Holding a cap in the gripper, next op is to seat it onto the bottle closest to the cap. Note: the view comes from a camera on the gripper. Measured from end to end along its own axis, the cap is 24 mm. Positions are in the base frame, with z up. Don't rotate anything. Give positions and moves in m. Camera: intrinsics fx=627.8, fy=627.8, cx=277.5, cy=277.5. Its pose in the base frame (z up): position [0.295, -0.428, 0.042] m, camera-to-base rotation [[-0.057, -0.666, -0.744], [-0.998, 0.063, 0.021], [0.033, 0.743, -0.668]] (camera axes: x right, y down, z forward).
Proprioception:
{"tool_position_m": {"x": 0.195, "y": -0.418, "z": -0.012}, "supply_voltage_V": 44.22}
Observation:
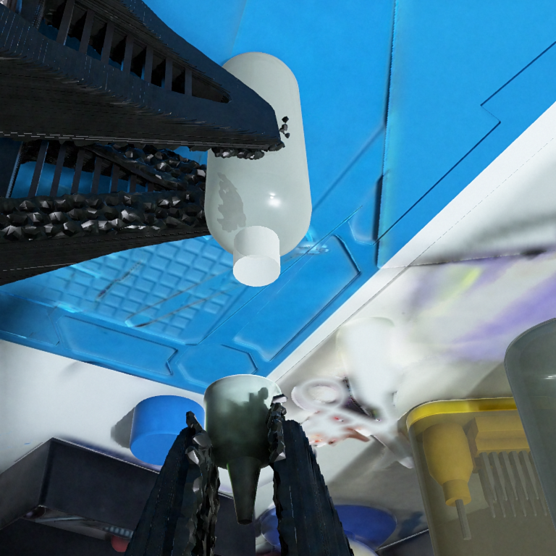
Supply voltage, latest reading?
44.22 V

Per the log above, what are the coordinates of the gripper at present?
{"x": 0.195, "y": -0.418, "z": -0.012}

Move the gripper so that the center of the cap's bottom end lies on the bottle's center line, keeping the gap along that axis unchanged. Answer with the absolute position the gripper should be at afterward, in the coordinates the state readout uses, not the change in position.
{"x": 0.193, "y": -0.421, "z": -0.012}
